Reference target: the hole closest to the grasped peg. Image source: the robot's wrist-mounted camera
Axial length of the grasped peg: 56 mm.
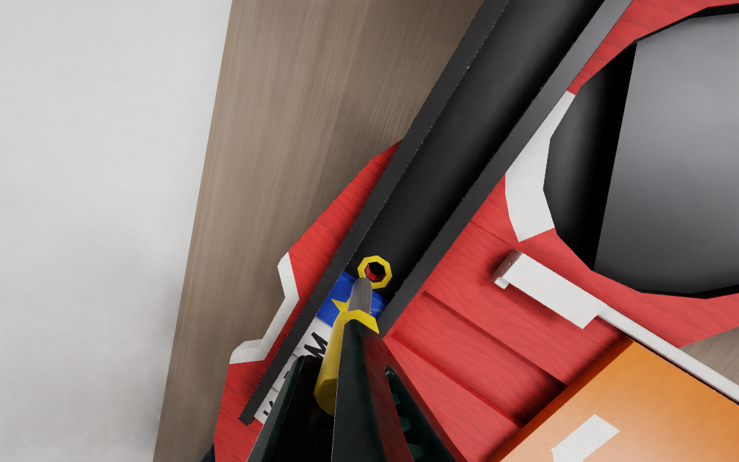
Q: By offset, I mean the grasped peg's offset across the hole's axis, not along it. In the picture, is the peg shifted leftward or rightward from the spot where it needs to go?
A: It's shifted leftward.

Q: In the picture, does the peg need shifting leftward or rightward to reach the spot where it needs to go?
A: It needs shifting rightward.

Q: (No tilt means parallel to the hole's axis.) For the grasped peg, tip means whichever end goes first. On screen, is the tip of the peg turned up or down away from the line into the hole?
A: up

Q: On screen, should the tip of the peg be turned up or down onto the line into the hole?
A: down

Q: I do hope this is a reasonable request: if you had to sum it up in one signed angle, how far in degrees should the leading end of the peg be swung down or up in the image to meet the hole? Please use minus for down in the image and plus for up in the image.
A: -11°

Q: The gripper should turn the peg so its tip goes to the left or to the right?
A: So the tip goes to the right.

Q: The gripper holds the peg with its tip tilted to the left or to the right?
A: The tip is tilted to the left.

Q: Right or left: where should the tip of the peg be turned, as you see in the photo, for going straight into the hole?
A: right

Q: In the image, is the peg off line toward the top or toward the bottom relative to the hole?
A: Toward the bottom

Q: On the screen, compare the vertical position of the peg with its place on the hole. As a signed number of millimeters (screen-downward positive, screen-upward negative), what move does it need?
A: -2.6 mm
